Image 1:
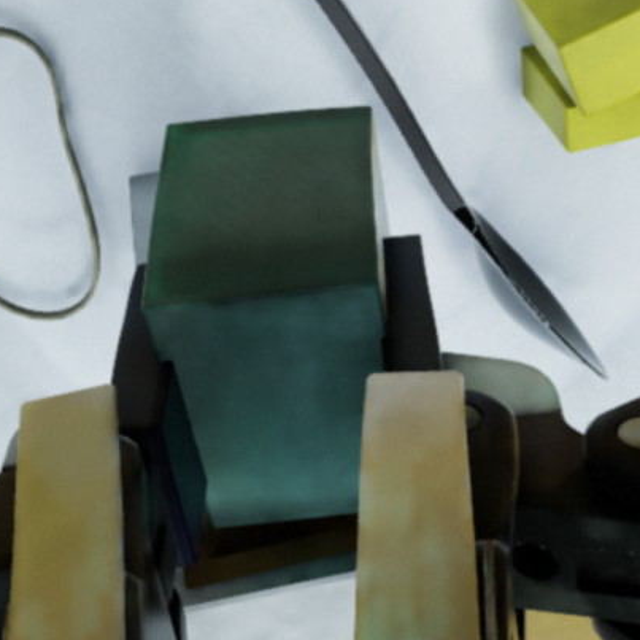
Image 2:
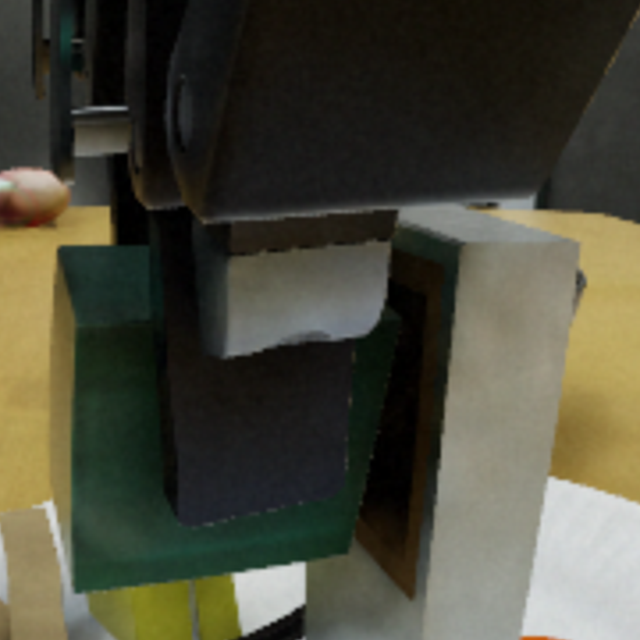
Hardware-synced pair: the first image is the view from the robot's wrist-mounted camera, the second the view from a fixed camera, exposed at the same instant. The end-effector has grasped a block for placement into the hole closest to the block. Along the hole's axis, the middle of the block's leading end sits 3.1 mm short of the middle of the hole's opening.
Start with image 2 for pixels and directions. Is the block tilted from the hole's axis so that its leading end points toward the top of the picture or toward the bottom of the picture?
Down

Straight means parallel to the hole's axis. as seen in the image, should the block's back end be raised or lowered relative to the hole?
it should be lowered.

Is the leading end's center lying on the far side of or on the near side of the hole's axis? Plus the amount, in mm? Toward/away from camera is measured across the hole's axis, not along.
Far side, 3.1 mm

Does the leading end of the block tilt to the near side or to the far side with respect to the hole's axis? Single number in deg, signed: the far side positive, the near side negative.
3

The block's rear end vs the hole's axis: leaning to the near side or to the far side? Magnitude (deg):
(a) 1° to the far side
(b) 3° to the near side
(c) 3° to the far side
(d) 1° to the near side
b

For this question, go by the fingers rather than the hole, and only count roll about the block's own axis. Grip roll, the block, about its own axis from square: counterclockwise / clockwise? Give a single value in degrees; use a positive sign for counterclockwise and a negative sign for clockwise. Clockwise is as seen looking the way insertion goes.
-2

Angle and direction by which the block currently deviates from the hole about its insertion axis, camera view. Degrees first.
10° clockwise

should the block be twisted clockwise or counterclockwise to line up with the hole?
counterclockwise
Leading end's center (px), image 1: (312, 423)
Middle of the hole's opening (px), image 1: (291, 443)
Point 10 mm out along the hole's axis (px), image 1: (281, 391)
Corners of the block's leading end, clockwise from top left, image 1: (227, 344), (403, 326), (412, 514), (209, 533)
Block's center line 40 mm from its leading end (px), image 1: (263, 197)
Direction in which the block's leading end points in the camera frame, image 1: [0.10, 0.74, 0.67]
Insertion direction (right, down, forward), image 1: [0.09, 0.78, 0.62]
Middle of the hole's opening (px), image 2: (367, 402)
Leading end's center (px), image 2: (338, 396)
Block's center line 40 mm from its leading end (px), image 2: (58, 412)
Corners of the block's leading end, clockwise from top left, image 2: (323, 242), (410, 318), (355, 554), (286, 452)
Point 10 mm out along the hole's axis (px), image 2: (302, 410)
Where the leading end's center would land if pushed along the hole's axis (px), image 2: (357, 394)
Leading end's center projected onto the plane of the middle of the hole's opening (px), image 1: (315, 439)
